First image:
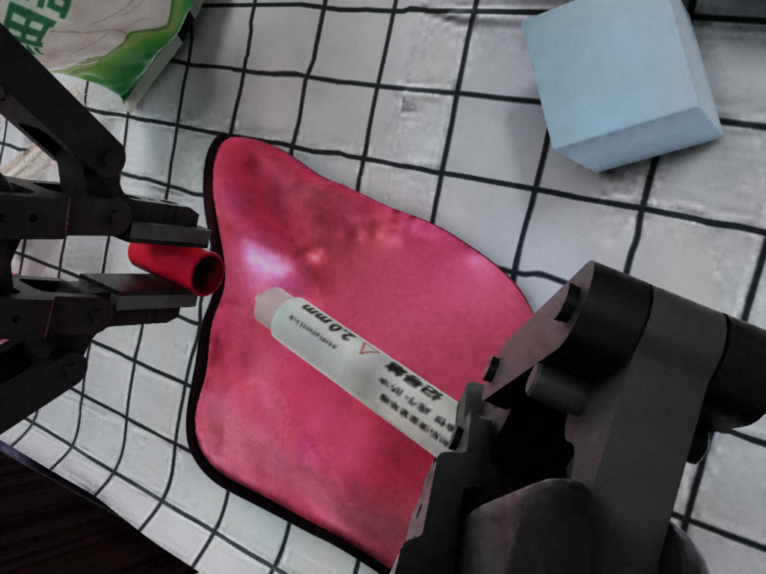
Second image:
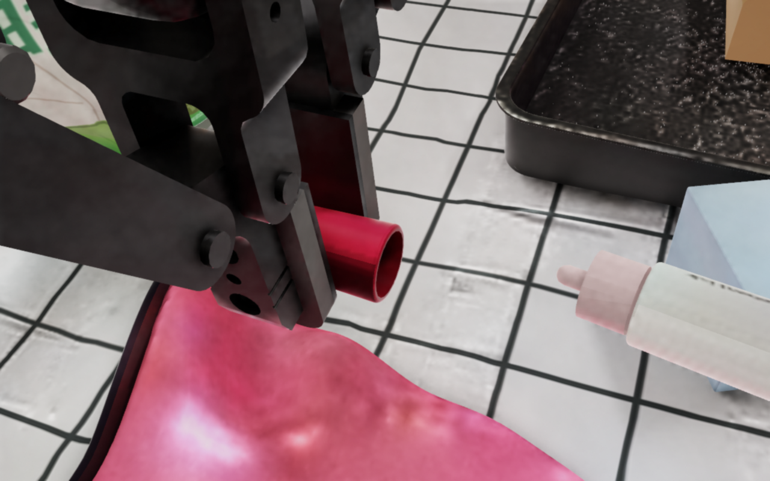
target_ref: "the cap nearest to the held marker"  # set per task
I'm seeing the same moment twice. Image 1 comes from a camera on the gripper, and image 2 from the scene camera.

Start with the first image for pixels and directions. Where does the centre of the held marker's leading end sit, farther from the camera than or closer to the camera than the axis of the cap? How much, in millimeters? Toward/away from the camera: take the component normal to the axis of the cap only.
9 mm closer
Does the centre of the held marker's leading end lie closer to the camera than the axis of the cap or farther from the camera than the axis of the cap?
Closer
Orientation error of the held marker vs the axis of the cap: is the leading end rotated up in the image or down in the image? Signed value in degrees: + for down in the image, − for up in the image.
-10.4
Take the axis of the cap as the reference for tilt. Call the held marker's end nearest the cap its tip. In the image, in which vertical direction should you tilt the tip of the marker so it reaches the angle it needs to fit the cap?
Down
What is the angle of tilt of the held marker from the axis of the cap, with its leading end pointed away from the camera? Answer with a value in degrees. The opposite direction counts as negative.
0.7
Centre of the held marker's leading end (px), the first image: [257, 296]
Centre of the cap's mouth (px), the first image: [207, 275]
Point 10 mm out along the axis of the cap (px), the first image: [227, 282]
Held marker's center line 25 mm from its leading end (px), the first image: [309, 333]
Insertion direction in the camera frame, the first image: [-0.81, -0.28, 0.52]
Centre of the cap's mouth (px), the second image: [389, 264]
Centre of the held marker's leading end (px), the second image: [557, 271]
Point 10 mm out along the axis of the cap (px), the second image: [436, 277]
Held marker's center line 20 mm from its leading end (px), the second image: [670, 312]
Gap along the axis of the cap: 33 mm
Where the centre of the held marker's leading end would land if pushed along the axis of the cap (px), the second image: [389, 228]
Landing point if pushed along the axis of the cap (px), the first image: [189, 269]
